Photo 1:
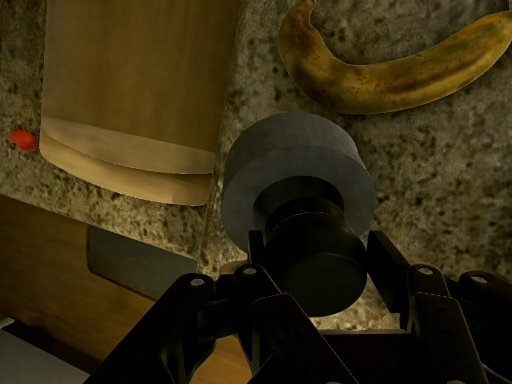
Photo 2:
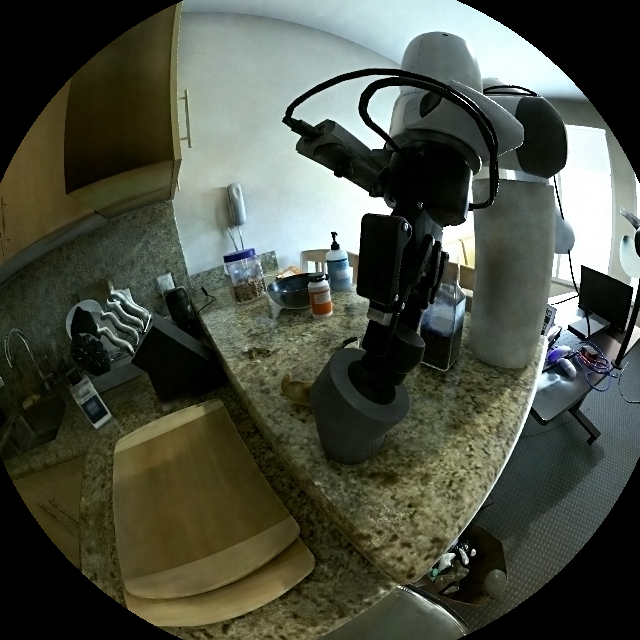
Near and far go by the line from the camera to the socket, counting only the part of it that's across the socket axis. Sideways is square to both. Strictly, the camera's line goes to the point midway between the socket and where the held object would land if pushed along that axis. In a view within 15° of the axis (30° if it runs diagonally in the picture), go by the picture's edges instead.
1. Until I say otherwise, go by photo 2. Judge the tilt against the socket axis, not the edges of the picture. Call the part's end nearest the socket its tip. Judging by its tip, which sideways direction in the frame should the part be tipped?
Left
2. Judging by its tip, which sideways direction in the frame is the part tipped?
Right
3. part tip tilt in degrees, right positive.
6
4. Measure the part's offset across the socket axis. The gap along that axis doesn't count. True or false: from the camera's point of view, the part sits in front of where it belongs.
False
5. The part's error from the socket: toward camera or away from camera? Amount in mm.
Away from camera, 2.5 mm.
